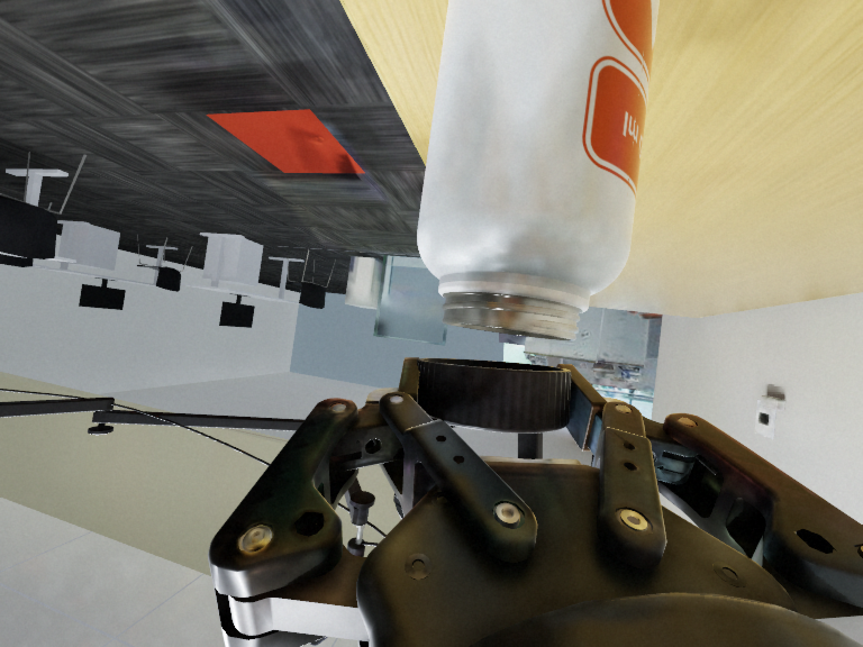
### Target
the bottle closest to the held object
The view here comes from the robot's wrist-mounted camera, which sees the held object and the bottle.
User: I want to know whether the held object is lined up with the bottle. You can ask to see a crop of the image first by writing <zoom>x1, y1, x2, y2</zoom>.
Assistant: <zoom>320, 250, 630, 560</zoom>
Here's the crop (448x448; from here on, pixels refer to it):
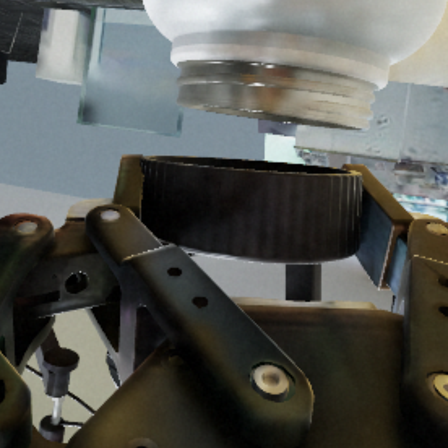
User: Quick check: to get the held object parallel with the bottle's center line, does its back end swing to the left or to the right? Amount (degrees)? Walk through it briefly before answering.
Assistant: Leading end at (247, 163)
30 mm back along its center line: (241, 259)
If it were straight, that would be at (234, 258)
The difference has a component of 7.6 px to the right
At about 3.25 px/mm, that's 7.6 / 3.25 = 2.3 mm
Its back end leans asin(2.3 / 30) = 4° that way, so its leading end points to the left
Answer: left, 4 degrees
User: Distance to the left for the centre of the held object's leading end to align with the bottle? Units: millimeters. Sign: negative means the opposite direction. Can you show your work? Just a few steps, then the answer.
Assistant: Leading end at (247, 163), bottle at (268, 117)
Gap along the axis ≈ 15.1 mm
Pushed straight on, it lands at (253, 116)
Its miss has a component of 14.7 px to the left
Scale that way ≈ 3.26 px/mm
Offset = 14.7 / 3.26 = 4.5 mm
Answer: -4.5
